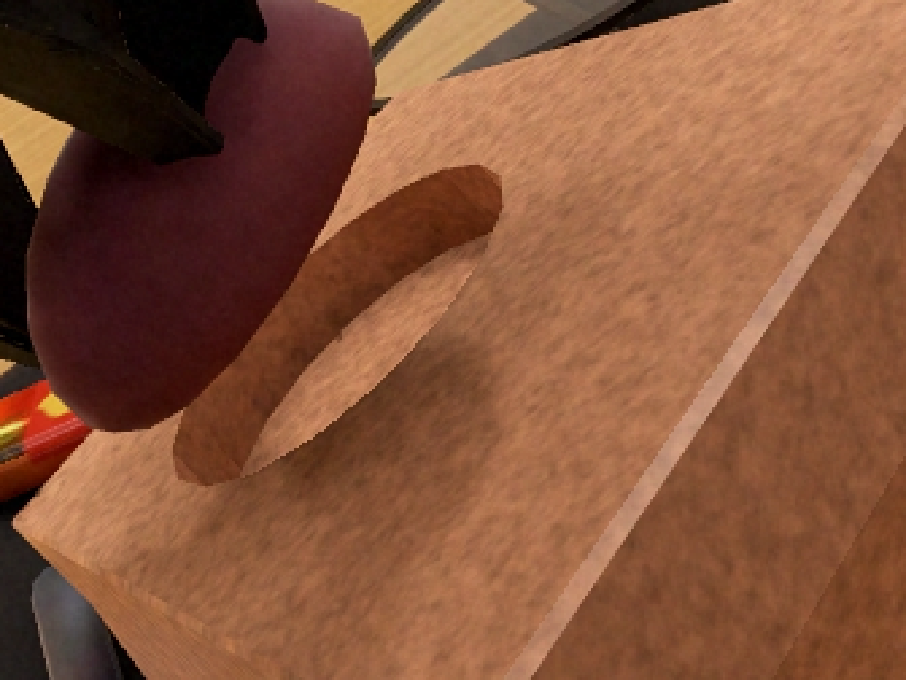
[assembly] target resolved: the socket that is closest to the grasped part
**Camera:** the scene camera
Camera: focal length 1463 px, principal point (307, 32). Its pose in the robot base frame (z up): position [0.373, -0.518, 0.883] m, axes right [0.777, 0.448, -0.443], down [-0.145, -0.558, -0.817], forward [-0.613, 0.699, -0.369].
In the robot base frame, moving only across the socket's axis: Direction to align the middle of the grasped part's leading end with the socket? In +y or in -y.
+y
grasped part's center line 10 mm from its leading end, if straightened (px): (161, 139)
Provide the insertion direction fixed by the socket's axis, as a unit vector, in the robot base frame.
[0.30, 0.00, -0.95]
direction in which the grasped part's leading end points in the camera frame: [0.80, 0.54, 0.25]
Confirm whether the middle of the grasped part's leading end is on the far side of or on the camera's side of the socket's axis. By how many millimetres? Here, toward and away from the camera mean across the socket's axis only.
camera's side, 27 mm
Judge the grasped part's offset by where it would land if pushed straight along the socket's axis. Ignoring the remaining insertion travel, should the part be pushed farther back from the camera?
Yes.
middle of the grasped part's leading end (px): (241, 226)
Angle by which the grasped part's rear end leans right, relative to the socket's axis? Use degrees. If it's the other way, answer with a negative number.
-14
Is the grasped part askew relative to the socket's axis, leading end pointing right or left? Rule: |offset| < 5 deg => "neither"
right
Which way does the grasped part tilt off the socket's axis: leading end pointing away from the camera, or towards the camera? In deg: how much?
away, 3 deg
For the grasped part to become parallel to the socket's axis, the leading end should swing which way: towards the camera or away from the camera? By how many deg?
towards, 3 deg
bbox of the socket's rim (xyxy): [171, 166, 502, 484]
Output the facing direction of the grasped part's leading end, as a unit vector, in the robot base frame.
[0.39, 0.23, -0.89]
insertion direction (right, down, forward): [0.65, 0.74, 0.17]
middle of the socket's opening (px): (333, 315)
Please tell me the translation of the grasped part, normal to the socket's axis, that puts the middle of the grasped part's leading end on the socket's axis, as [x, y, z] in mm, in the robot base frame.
[-19.6, 17.0, -6.1]
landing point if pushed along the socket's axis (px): (396, 393)
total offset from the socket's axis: 27 mm
